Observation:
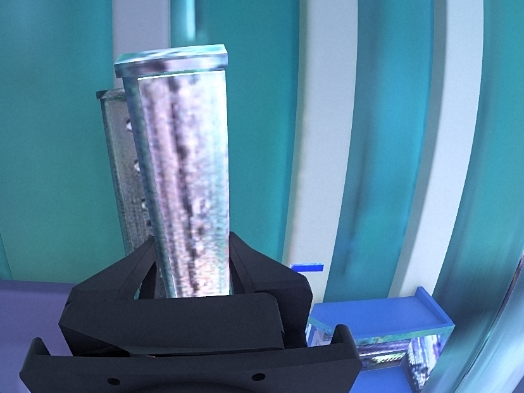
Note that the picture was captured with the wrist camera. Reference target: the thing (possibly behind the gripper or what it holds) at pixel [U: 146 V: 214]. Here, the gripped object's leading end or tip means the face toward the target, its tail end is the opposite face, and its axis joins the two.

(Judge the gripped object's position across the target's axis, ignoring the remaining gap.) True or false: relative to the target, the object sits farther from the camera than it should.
False

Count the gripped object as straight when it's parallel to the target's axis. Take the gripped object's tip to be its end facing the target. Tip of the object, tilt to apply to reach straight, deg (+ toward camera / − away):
-18°

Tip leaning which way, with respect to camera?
Toward the camera.

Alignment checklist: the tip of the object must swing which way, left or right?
right

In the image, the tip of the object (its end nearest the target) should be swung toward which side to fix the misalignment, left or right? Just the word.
right

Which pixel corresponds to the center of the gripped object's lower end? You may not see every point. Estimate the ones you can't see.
x=191, y=226

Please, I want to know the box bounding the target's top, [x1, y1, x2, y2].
[107, 94, 180, 309]

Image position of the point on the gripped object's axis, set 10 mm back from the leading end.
x=191, y=240

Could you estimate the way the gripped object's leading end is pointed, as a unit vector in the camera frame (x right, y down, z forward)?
[0.00, -0.70, 0.72]

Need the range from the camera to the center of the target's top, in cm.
26.0 cm

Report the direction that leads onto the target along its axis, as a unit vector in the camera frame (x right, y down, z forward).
[0.02, -0.43, 0.90]

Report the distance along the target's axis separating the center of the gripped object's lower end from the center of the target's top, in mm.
69.6

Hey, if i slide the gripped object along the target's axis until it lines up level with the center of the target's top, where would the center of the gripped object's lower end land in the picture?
x=190, y=186

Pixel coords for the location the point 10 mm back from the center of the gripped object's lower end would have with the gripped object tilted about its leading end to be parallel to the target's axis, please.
x=191, y=235
